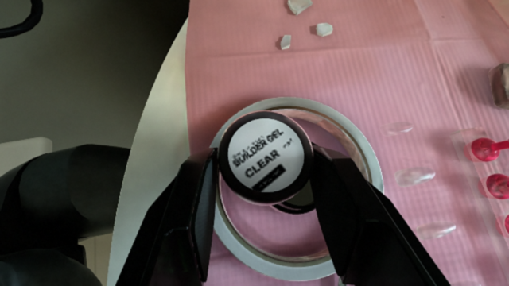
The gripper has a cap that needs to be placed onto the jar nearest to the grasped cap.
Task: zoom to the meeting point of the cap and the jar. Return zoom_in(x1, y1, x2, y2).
zoom_in(170, 40, 390, 260)
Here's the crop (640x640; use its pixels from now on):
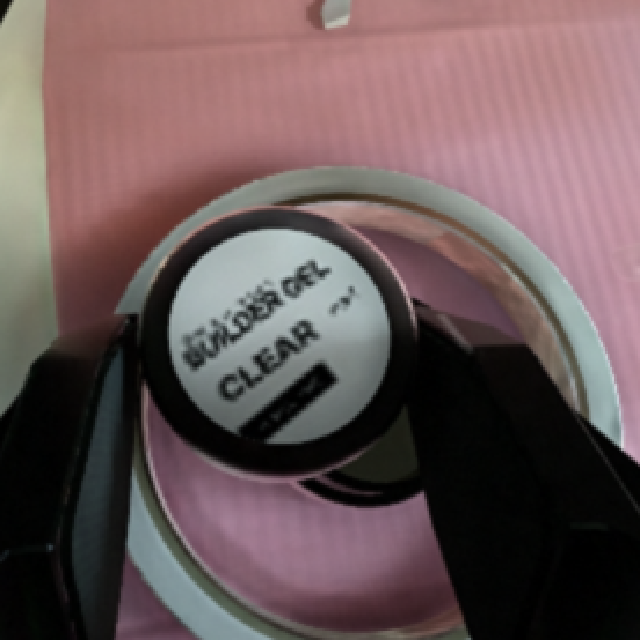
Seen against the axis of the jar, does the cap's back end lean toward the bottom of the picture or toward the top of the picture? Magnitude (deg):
0 deg
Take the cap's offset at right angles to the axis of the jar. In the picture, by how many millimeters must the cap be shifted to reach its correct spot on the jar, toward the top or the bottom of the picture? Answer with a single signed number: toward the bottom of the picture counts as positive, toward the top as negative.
+3.6 mm
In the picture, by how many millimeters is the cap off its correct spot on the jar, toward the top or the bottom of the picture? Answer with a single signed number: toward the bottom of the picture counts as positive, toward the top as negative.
-3.6 mm
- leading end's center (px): [272, 357]
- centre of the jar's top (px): [377, 386]
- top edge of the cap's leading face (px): [271, 243]
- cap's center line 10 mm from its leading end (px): [277, 341]
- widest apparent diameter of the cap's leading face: 246 px
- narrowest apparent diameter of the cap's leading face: 236 px
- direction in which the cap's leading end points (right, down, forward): [-0.03, 0.29, 0.96]
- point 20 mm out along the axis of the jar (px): [412, 361]
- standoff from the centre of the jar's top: 4.4 mm
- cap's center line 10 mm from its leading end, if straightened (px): [278, 342]
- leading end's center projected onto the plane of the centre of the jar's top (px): [270, 362]
